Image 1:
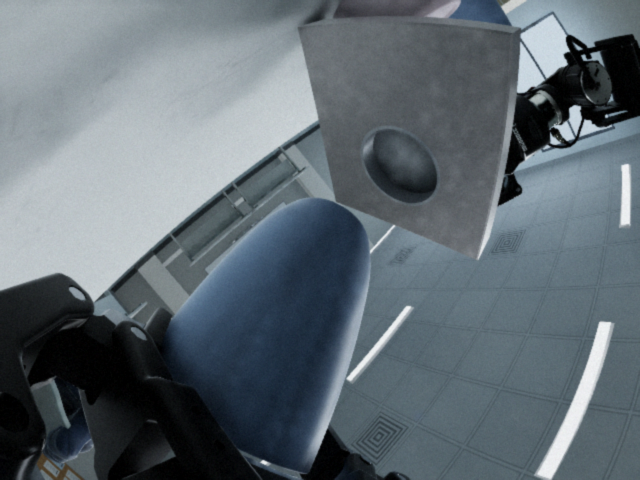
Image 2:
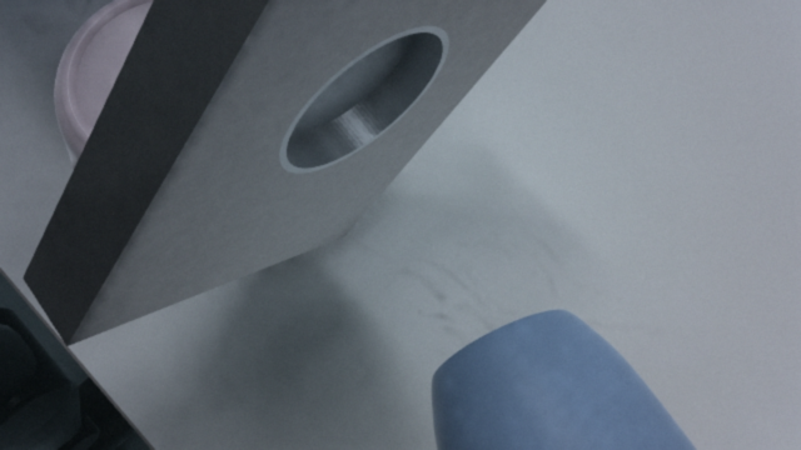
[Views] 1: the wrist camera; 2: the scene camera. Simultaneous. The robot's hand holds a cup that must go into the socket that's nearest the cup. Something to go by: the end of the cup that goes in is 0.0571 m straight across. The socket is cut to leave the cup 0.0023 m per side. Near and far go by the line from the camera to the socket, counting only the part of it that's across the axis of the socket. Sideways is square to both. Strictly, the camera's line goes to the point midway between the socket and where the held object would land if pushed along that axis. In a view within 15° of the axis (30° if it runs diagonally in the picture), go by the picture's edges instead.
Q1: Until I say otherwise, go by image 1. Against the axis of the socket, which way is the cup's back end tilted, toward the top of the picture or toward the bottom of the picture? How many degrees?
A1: 13.1 degrees down
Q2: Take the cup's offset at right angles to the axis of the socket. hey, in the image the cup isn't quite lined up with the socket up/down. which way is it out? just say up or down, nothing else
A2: up
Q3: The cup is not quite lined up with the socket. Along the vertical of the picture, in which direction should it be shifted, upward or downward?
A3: Downward
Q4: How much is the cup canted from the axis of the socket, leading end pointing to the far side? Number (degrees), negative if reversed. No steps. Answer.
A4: 12.1
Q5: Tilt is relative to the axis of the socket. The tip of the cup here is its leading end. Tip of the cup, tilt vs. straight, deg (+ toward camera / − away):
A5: -12.1°
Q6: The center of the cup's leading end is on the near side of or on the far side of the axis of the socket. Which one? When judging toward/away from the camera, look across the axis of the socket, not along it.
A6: near side
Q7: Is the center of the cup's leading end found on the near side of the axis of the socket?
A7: yes
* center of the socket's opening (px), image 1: [398, 167]
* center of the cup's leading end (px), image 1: [326, 231]
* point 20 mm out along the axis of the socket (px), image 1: [383, 182]
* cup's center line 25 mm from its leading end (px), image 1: [306, 267]
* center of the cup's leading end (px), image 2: [502, 349]
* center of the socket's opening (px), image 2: [366, 104]
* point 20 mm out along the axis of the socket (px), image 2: [404, 150]
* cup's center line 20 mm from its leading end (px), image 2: [533, 410]
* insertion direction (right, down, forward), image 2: [-0.61, -0.77, 0.22]
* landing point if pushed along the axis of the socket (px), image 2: [332, 135]
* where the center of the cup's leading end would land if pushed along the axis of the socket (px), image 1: [405, 154]
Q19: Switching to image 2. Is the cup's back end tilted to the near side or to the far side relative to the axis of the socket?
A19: near side
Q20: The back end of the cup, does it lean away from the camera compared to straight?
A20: No
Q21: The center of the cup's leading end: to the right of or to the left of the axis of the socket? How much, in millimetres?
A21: 14.9 mm left
